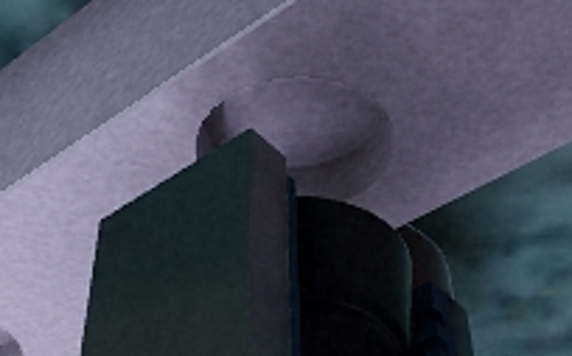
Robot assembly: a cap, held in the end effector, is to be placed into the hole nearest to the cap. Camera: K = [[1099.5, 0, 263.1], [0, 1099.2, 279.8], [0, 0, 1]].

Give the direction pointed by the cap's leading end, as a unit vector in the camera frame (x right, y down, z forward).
[0.06, -0.82, 0.58]
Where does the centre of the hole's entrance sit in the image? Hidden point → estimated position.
(295, 149)
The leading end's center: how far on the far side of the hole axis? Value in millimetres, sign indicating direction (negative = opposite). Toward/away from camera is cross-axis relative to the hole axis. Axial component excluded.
-2
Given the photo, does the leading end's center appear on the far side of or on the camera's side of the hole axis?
camera's side
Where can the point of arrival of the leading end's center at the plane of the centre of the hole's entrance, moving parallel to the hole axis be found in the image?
(295, 138)
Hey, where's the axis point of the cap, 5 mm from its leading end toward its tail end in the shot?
(301, 296)
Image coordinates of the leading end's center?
(302, 262)
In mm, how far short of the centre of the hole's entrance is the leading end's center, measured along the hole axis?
20 mm
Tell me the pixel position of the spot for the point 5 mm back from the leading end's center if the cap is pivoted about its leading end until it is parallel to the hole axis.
(304, 297)
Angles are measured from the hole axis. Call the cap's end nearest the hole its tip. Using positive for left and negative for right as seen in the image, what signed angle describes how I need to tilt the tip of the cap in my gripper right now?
5°
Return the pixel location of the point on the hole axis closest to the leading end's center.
(302, 272)
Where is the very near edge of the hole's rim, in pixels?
(291, 77)
